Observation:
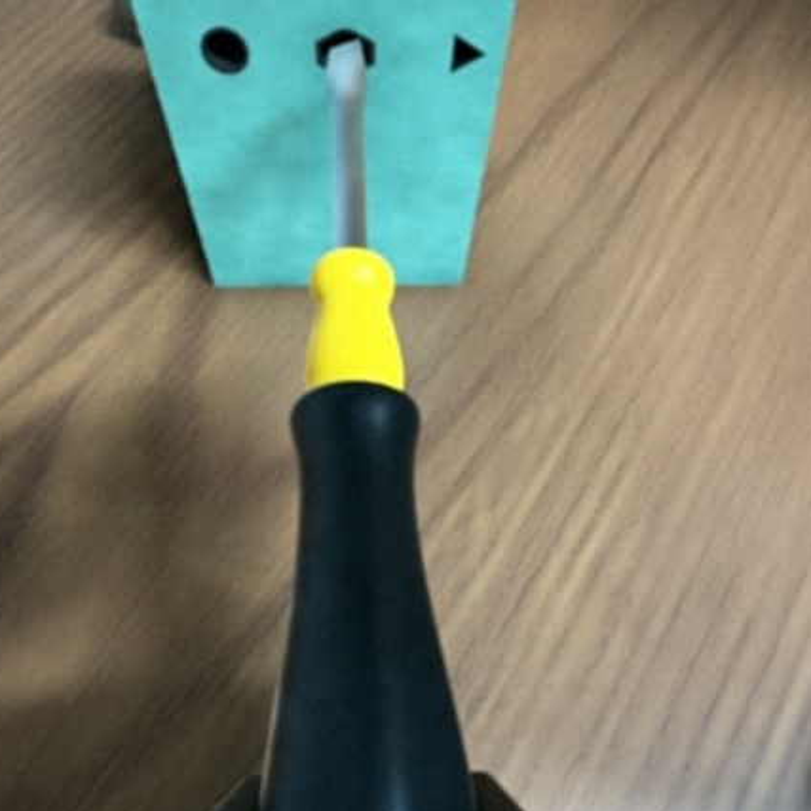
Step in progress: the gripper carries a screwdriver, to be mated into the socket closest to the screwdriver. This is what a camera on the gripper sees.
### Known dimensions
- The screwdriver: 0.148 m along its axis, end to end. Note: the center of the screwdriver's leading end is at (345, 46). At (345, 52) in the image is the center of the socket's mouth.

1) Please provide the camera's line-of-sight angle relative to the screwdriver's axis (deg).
37

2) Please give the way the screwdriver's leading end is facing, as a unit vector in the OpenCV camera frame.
[-0.04, -0.95, 0.30]

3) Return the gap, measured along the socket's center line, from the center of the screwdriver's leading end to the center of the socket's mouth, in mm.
8.4

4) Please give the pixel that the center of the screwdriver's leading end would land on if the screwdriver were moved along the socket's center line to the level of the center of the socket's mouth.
(344, 11)

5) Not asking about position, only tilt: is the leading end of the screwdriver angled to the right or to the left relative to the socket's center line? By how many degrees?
0 deg

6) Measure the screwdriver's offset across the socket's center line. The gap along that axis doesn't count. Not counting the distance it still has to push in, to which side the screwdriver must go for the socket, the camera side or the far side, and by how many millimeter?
To the far side, 7.1 mm.

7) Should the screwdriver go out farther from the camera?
Yes

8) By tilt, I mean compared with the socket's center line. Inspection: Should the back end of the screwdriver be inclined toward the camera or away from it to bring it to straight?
The back end should be inclined 2° toward the camera.

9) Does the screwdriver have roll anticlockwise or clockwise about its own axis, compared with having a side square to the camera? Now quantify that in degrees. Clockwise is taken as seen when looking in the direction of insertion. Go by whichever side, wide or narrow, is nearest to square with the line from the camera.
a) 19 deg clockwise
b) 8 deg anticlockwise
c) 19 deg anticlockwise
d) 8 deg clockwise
c

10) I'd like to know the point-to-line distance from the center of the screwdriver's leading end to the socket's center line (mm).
7.1
